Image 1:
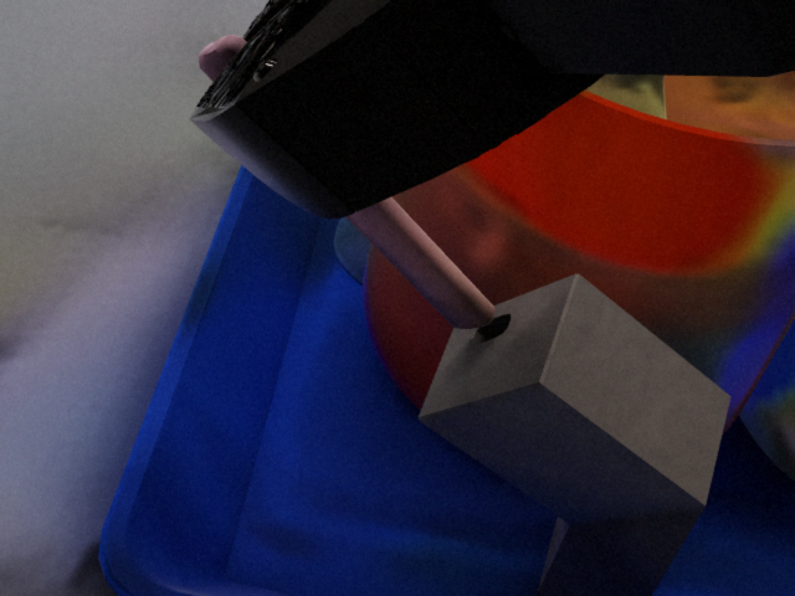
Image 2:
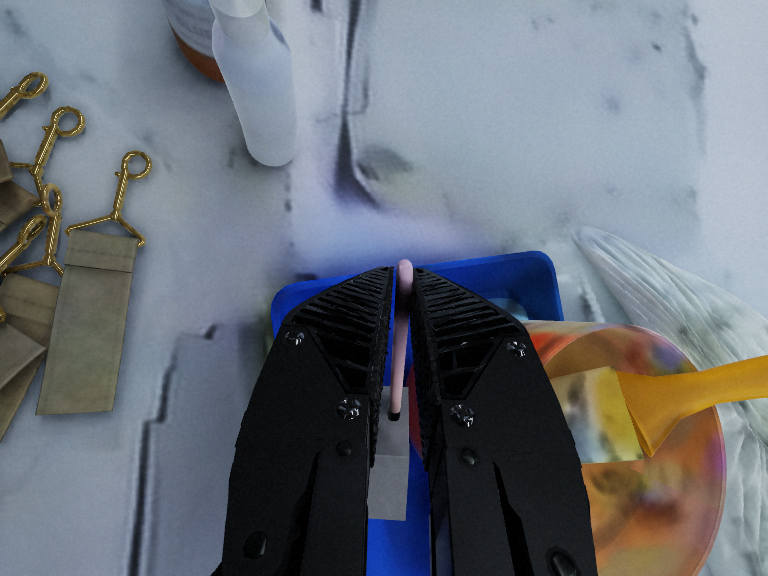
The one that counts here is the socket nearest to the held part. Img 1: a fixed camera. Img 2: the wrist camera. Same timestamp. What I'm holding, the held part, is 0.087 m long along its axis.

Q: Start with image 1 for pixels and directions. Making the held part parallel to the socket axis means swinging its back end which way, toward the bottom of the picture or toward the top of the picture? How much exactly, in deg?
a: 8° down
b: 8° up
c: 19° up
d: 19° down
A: a
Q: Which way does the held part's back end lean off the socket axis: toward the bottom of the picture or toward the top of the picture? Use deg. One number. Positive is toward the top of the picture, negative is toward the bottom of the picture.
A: 8
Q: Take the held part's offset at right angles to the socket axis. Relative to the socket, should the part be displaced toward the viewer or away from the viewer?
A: Toward the viewer
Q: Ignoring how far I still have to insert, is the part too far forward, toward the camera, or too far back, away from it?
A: It's too far back.
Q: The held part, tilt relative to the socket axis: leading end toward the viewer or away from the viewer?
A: Away
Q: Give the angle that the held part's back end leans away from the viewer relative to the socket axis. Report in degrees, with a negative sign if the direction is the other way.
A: -9
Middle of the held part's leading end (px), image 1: (478, 321)
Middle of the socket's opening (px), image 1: (491, 329)
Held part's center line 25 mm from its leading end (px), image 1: (411, 252)
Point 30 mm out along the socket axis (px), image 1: (392, 254)
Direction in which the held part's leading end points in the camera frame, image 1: [0.61, 0.61, 0.50]
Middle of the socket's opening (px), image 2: (393, 411)
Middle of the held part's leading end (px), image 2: (394, 404)
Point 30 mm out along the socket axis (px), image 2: (394, 365)
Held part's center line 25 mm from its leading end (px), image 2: (397, 375)
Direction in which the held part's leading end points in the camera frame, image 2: [-0.02, 0.78, 0.63]
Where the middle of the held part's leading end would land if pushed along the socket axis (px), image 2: (394, 408)
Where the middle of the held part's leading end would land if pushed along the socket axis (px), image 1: (488, 329)
